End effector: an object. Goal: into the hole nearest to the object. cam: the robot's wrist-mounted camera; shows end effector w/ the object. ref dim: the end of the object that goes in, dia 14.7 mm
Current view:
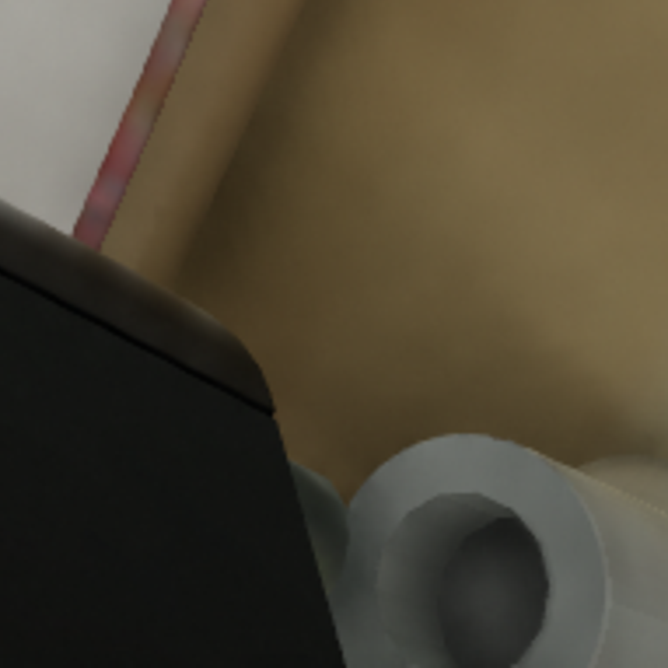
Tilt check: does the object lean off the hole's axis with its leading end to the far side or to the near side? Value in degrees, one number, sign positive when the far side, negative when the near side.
-15
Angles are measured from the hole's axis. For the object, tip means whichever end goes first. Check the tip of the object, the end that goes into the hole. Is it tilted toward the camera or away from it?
Toward the camera
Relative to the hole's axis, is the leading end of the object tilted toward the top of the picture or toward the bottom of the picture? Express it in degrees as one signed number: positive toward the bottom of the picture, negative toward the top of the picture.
0
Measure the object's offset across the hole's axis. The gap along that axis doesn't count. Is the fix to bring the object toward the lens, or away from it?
Toward the lens, 14.5 mm.
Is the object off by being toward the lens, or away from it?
Away from the lens, 14.5 mm.
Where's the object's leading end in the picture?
[302, 548]
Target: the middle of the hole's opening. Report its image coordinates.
[460, 586]
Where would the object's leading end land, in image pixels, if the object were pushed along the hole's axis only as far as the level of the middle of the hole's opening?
[311, 551]
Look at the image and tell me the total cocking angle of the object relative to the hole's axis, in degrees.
15°
